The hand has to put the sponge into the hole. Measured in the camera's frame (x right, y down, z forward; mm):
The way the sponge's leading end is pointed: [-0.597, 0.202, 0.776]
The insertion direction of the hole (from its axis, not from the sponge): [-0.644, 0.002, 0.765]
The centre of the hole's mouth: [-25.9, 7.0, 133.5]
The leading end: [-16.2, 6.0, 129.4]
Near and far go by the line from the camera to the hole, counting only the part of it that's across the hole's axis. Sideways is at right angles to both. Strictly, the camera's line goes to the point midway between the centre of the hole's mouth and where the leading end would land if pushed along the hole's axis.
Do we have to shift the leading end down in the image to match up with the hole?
Yes
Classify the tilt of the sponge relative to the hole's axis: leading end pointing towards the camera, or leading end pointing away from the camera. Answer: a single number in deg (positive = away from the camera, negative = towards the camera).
4
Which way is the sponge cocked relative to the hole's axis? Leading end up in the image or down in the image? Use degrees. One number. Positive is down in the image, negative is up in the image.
11
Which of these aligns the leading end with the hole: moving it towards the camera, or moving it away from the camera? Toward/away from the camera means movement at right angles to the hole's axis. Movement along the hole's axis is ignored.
Towards
